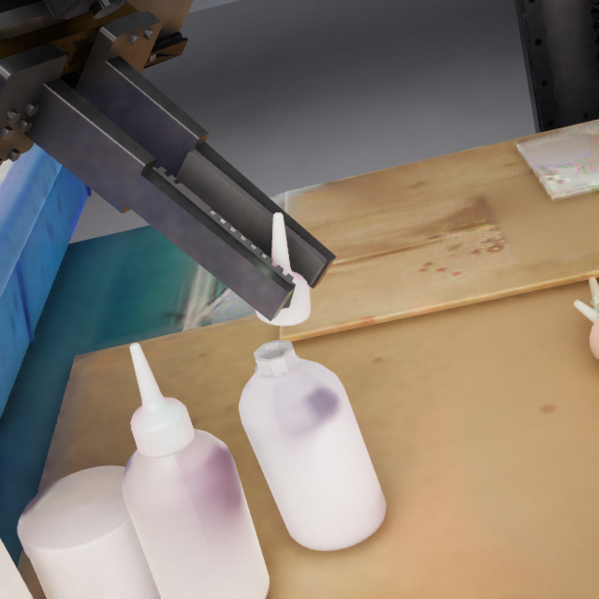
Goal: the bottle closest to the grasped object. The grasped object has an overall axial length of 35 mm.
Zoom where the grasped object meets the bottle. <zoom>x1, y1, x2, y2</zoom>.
<zoom>200, 150, 460, 410</zoom>
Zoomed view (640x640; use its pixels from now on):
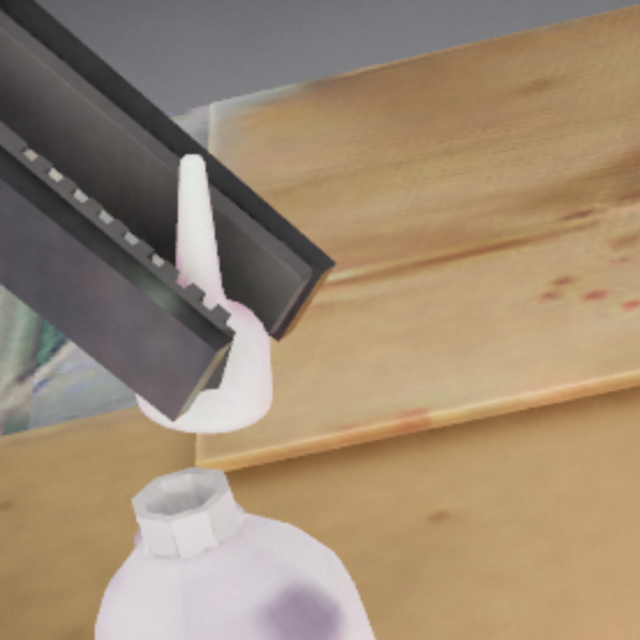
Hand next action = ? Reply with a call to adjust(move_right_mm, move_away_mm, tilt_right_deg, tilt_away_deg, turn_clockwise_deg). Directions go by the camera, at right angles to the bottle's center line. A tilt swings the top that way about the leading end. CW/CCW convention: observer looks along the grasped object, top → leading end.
adjust(-5.9, -4.8, -11, 9, 0)
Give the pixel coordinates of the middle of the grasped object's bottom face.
(205, 402)
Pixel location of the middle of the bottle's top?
(180, 493)
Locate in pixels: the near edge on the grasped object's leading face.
(214, 441)
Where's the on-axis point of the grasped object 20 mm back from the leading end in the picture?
(199, 264)
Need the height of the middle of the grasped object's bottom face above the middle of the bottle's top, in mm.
8.7
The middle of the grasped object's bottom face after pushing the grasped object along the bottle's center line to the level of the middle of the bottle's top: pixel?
(222, 463)
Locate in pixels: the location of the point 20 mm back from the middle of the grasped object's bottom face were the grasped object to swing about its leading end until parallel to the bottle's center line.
(164, 258)
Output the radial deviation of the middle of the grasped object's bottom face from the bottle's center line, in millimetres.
7.6
